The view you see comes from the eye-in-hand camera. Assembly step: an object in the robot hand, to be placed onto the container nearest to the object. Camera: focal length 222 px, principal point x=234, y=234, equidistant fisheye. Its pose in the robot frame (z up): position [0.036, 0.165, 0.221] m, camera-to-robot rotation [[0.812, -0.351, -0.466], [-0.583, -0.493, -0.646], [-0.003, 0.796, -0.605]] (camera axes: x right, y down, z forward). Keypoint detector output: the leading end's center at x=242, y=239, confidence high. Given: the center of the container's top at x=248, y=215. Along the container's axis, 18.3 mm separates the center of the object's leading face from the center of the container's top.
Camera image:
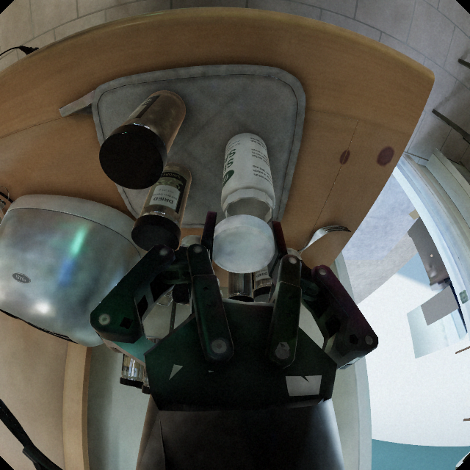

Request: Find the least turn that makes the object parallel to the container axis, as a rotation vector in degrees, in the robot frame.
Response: [11, -7, 0]

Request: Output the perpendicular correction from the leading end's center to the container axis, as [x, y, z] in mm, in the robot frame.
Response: [6.2, 1.2, 0.0]

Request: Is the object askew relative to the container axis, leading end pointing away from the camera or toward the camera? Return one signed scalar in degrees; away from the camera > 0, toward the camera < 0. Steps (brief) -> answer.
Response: If it were straight, the object would be seen about 54° from end-on
It's seen about 41° from end-on
Its rear end leans 54 - 41 = 13° toward the camera, so its leading end points away from the camera
Answer: 13

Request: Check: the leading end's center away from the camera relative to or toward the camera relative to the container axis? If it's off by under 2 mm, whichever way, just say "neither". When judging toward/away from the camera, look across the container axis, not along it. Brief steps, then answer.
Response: Leading end at x=242, y=239, container at x=248, y=215
Gap along the axis ≈ 18.3 mm
Pushed straight on, it lands at x=242, y=219
Its miss has a component of 4.0 px away from the camera
Scale that way ≈ 0.93 px/mm
Offset = 4.0 / 0.93 = 4.3 mm
Answer: away

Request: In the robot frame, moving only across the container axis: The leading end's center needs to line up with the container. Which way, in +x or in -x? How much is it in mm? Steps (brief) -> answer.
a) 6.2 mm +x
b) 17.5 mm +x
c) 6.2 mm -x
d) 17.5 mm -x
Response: Move right ≈ 4.6 mm, along [0.85, -0.53, 0.00]
Move away from the camera ≈ -4.3 mm, along [-0.53, -0.85, 0.00]
x: 4.6 × 0.85 + -4.3 × -0.53 = 6.2 mm
Answer: a
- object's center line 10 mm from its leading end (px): x=242, y=250
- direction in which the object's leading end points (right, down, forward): [0.02, -0.64, 0.77]
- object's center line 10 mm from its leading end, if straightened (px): x=242, y=252
